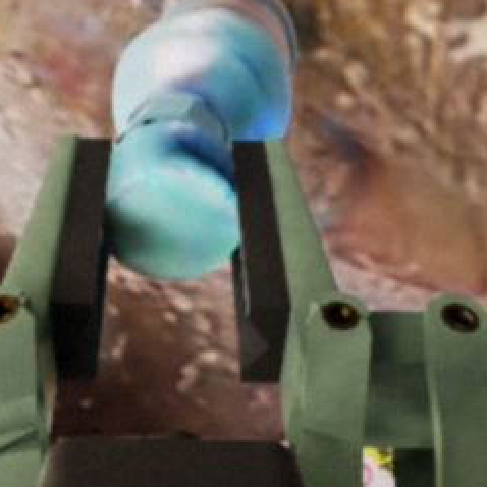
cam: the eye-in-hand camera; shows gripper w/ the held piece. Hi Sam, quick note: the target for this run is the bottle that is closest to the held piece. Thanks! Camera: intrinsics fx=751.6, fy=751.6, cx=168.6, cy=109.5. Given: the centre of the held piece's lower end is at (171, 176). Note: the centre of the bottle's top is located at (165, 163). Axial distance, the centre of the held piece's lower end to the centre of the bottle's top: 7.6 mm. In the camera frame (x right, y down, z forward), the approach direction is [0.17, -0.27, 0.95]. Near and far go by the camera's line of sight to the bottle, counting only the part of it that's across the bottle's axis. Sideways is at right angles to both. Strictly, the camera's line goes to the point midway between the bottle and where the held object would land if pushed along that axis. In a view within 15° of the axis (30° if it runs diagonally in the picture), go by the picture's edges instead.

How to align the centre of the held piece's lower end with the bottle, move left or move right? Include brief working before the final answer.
Leading end at (171, 176), bottle at (165, 163)
Gap along the axis ≈ 7.6 mm
Pushed straight on, it lands at (176, 165)
Its miss has a component of 10.9 px right
Scale that way ≈ 4.1 px/mm
Offset = 10.9 / 4.1 = 2.7 mm
Final answer: Left

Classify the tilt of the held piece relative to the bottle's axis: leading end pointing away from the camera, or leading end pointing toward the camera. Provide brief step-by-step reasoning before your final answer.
Leading end at (171, 176)
10 mm back along its center line: (171, 202)
If it were straight, that would be at (164, 192)
The difference has a component of 6.6 px away from the camera
At about 4.11 px/mm, that's 6.6 / 4.11 = 1.6 mm
Its back end leans asin(1.6 / 10) = 9° that way, so its leading end points toward the camera
Final answer: Toward

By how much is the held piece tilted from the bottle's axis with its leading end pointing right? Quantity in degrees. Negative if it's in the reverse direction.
-14
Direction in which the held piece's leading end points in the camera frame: [0.01, -0.51, 0.86]
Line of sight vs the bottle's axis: 22 deg
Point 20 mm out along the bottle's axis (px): (149, 194)
